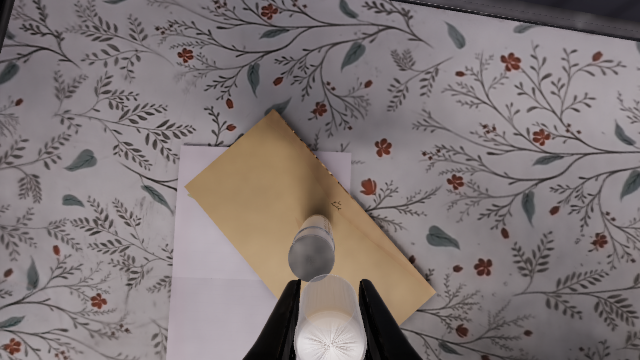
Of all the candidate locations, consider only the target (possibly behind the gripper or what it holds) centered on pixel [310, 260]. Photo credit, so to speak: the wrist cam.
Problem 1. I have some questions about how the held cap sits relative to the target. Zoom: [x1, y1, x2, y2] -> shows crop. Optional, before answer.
[250, 190, 420, 360]
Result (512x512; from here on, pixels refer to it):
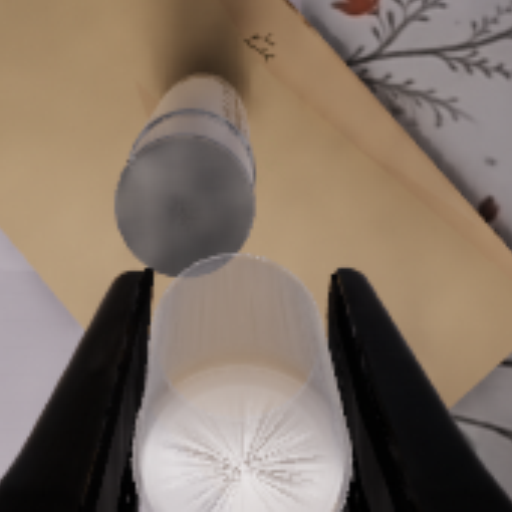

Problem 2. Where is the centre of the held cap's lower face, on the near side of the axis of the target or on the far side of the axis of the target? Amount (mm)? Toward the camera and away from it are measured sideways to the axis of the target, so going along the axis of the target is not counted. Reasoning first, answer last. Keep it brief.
Leading end at [237, 337], target at [183, 212]
Gap along the axis ≈ 5.2 mm
Pushed straight on, it lands at [236, 321]
Its miss has a component of 104.8 px to the far side
Scale that way ≈ 6.42 px/mm
Offset = 104.8 / 6.42 = 16.3 mm
=> 16.3 mm to the far side

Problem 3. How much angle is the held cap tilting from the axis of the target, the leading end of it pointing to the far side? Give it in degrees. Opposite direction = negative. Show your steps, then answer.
Leading end at [237, 337]
20 mm back along its center line: [240, 434]
If it were straight, that would be at [240, 420]
The difference has a component of 14.7 px to the far side
At about 8.54 px/mm, that's 14.7 / 8.54 = 1.7 mm
Its tail end leans asin(1.7 / 20) = 5° that way, so its leading end points to the near side
=> -5

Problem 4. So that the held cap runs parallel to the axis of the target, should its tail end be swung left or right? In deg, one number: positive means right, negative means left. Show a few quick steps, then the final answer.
Leading end at [237, 337]
20 mm back along its center line: [240, 434]
If it were straight, that would be at [240, 420]
The difference has a component of 1.7 px right
At about 8.31 px/mm, that's 1.7 / 8.31 = 0.2 mm
Its tail end leans asin(0.2 / 20) = 1° that way, so its leading end points left
=> -1
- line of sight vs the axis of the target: 17 degrees
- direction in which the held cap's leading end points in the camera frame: [0.02, -0.04, 1.00]
